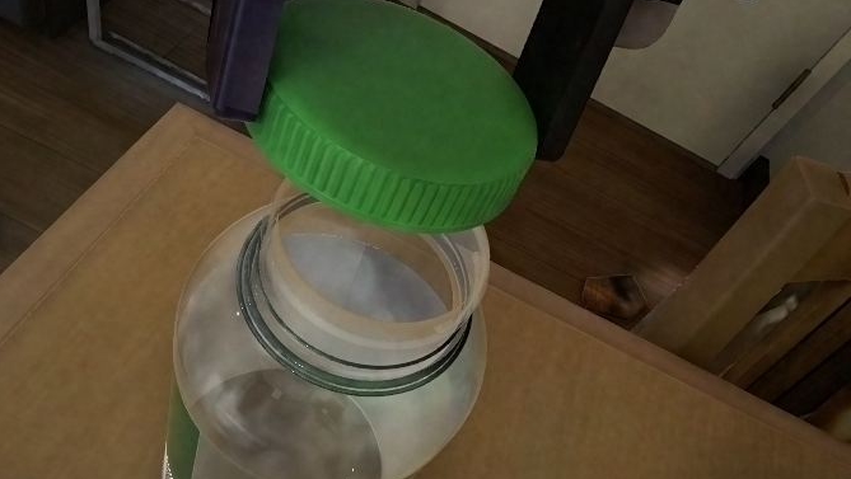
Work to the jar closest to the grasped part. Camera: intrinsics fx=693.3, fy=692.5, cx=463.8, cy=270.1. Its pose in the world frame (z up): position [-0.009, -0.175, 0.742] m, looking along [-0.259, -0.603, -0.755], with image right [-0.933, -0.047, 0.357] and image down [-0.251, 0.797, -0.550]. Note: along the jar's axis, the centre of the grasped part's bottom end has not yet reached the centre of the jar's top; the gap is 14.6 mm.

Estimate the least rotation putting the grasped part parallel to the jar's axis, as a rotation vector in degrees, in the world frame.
[-6, 2, 0]
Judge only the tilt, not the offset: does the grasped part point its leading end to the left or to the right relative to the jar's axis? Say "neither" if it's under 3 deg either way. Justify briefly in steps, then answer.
Leading end at (388, 125)
10 mm back along its center line: (404, 86)
If it were straight, that would be at (402, 89)
The difference has a component of 0.8 px to the right
At about 5.18 px/mm, that's 0.8 / 5.18 = 0.2 mm
Its tail end leans asin(0.2 / 10) = 1° that way, so its leading end points to the left
=> neither
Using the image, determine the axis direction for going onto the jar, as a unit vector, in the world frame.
[0.00, 0.00, -1.00]
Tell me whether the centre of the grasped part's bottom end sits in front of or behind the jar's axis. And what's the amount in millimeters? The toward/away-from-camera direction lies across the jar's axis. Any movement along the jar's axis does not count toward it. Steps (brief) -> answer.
Leading end at (388, 125), jar at (386, 229)
Gap along the axis ≈ 14.6 mm
Pushed straight on, it lands at (370, 171)
Its miss has a component of 46.4 px away from the viewer
Scale that way ≈ 3.38 px/mm
Offset = 46.4 / 3.38 = 13.7 mm
=> 13.7 mm behind
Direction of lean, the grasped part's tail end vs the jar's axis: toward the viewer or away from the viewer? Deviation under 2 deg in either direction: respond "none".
away
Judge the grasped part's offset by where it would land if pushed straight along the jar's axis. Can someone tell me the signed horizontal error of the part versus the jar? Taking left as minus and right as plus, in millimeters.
-8.1 mm
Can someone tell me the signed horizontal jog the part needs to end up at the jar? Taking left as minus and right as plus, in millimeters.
+8.1 mm
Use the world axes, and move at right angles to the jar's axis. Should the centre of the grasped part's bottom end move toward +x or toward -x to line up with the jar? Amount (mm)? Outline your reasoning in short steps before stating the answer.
Move to the right ≈ 8.1 mm, along [-0.99, 0.17, 0.00]
Move away from the viewer ≈ -13.7 mm, along [-0.17, -0.99, 0.00]
x: 8.1 × -0.99 + -13.7 × -0.17 = -5.7 mm
=> 5.7 mm -x
